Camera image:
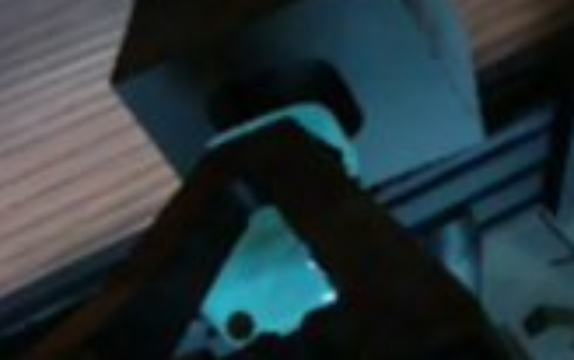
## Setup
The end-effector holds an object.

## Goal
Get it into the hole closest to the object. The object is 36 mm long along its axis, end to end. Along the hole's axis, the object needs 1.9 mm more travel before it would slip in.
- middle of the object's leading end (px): (283, 146)
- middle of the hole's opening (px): (286, 117)
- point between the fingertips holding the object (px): (293, 191)
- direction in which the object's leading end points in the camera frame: [0.00, -0.52, 0.86]
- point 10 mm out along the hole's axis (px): (283, 154)
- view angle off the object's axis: 37 deg
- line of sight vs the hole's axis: 36 deg
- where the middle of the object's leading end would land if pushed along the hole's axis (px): (283, 139)

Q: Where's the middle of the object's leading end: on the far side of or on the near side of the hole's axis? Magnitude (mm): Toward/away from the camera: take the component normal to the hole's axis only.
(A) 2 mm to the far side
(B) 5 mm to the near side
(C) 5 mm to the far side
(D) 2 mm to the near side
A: C

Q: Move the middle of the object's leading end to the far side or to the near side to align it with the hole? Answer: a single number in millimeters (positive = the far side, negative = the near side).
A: -5
